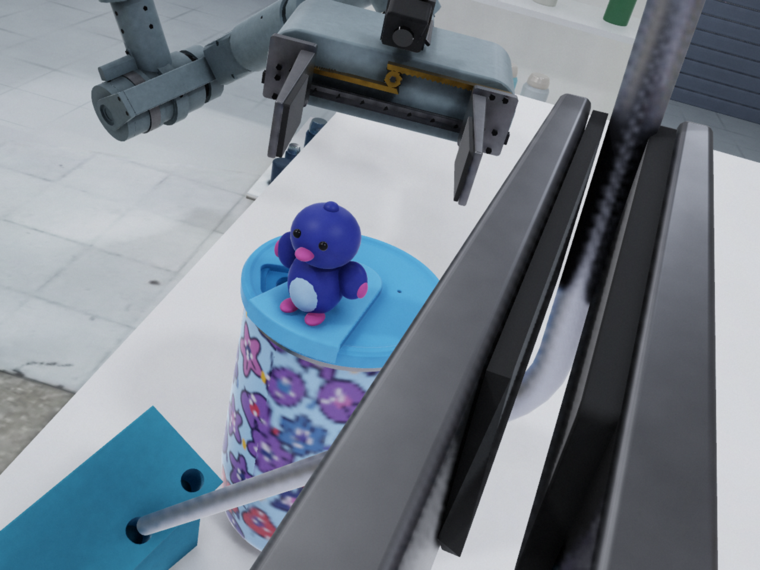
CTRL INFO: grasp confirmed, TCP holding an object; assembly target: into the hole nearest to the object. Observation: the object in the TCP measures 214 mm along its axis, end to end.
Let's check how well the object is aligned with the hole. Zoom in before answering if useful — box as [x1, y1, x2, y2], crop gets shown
[80, 470, 180, 570]
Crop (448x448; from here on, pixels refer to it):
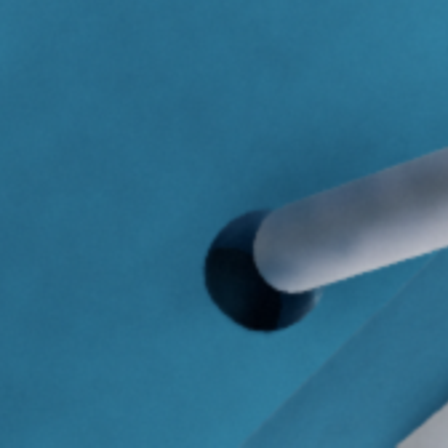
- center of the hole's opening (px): [266, 270]
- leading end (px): [293, 248]
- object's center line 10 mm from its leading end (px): [354, 222]
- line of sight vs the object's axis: 24.4 degrees
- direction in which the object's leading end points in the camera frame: [-0.63, 0.40, 0.67]
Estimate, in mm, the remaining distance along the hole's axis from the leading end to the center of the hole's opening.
Can't tell exactly when looking along the axis: about 22 to 50 mm. A look from the side would help.
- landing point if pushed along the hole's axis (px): [236, 294]
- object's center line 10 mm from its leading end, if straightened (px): [320, 227]
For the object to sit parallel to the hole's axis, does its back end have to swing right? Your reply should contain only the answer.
no
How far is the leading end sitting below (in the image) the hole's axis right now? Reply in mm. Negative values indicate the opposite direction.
2
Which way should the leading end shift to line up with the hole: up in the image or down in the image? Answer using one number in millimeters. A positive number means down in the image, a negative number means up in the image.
-2
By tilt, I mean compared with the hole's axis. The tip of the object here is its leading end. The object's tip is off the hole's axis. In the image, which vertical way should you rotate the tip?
Up
